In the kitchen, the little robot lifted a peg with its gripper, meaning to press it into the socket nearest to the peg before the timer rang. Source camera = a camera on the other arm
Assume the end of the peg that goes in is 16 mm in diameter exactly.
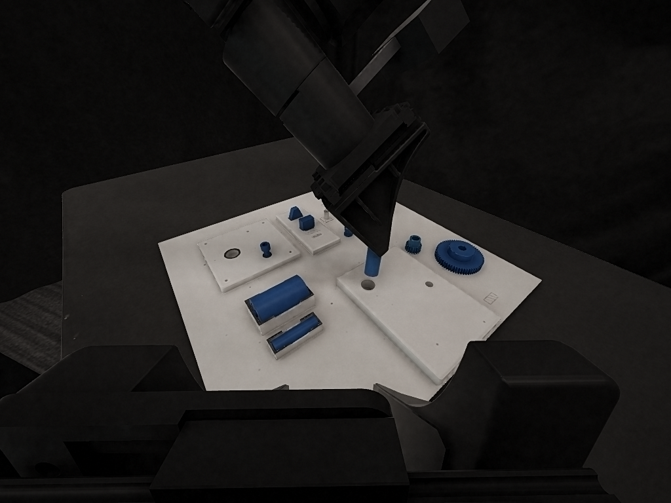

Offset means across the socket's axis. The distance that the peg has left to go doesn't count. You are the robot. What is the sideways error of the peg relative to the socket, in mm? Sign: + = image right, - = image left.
+2 mm
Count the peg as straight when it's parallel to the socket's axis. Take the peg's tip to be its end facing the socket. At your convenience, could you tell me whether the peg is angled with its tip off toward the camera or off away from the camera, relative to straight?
Toward
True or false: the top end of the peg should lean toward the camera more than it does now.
True
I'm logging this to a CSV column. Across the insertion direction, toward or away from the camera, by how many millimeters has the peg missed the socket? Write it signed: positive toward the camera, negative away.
5
